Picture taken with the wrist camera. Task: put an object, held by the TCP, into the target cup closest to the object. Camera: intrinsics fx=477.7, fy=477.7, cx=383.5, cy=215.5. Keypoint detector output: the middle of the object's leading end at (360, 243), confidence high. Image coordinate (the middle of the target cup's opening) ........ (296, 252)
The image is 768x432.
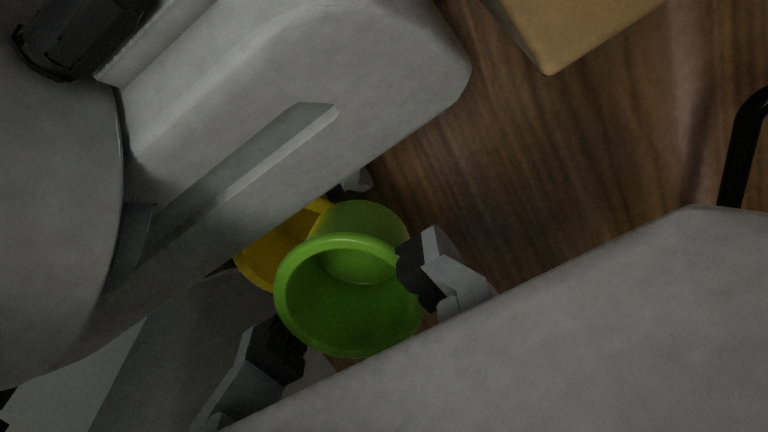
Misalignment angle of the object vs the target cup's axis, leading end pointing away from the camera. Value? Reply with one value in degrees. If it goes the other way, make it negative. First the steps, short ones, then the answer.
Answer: Leading end at (360, 243)
30 mm back along its center line: (350, 289)
If it were straight, that would be at (357, 298)
The difference has a component of 7.1 px nearer to the camera
At about 2.11 px/mm, that's 7.1 / 2.11 = 3.4 mm
Its tail end leans asin(3.4 / 30) = 7° that way, so its leading end points further from the camera
So: 7
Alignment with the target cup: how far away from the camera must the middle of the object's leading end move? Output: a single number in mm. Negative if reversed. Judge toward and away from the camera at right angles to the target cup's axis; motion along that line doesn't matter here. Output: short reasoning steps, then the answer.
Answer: Leading end at (360, 243), target cup at (296, 252)
Gap along the axis ≈ 4.3 mm
Pushed straight in, it lands at (360, 237)
Its miss has a component of 23.6 px nearer to the camera
Scale that way ≈ 1.9 px/mm
Offset = 23.6 / 1.9 = 12.4 mm
So: 12.4
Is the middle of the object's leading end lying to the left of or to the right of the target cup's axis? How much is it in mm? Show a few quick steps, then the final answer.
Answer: Leading end at (360, 243), target cup at (296, 252)
Gap along the axis ≈ 4.3 mm
Pushed straight in, it lands at (360, 237)
Its miss has a component of 61.9 px to the right
Scale that way ≈ 2.46 px/mm
Offset = 61.9 / 2.46 = 25.2 mm
So: 25.2 mm right
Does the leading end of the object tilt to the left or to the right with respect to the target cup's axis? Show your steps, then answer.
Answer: Leading end at (360, 243)
30 mm back along its center line: (350, 289)
If it were straight, that would be at (357, 298)
The difference has a component of 8.1 px to the left
At about 2.91 px/mm, that's 8.1 / 2.91 = 2.8 mm
Its tail end leans asin(2.8 / 30) = 5° that way, so its leading end points to the right
So: Right
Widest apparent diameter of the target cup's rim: 109 px
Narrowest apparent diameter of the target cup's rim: 82 px
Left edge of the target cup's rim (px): (241, 245)
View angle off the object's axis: 32°
